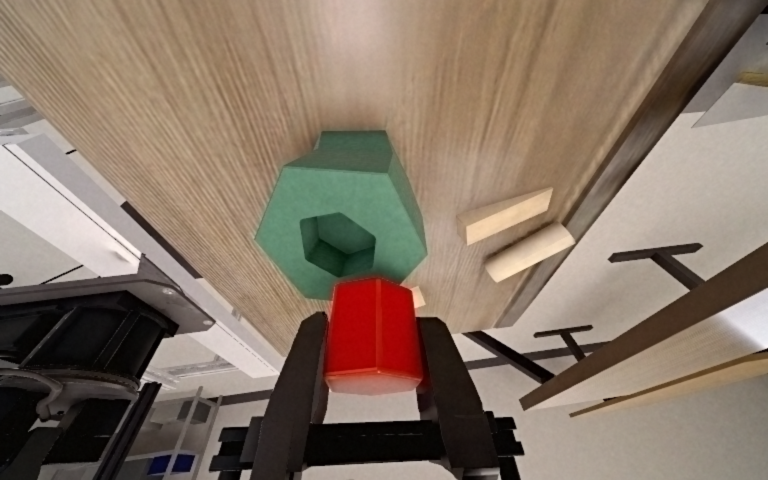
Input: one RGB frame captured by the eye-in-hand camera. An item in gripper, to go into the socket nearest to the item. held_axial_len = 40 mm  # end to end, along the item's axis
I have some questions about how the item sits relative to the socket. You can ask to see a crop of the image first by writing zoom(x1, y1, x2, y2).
zoom(230, 110, 540, 420)
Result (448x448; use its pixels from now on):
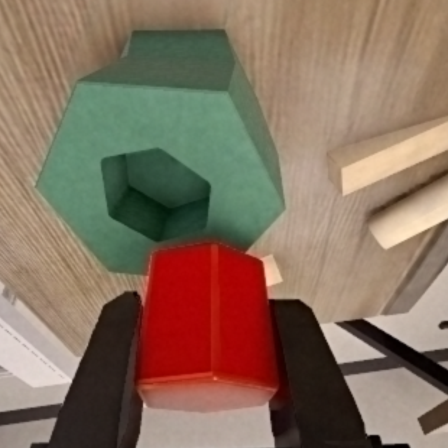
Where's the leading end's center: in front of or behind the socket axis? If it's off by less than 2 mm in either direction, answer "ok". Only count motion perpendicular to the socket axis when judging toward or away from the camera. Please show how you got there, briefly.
Leading end at (208, 270), socket at (157, 199)
Gap along the axis ≈ 12.8 mm
Pushed straight in, it lands at (212, 247)
Its miss has a component of 31.3 px away from the viewer
Scale that way ≈ 2.08 px/mm
Offset = 31.3 / 2.08 = 15.0 mm
Final answer: Behind
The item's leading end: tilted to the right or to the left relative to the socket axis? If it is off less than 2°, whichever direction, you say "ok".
Left
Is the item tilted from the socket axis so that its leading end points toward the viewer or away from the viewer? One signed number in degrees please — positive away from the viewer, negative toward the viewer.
-14
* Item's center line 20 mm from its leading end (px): (208, 326)
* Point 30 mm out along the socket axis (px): (131, 254)
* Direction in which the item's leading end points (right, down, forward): [-0.03, -0.73, 0.69]
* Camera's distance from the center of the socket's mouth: 12.5 cm
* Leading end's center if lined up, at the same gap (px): (147, 219)
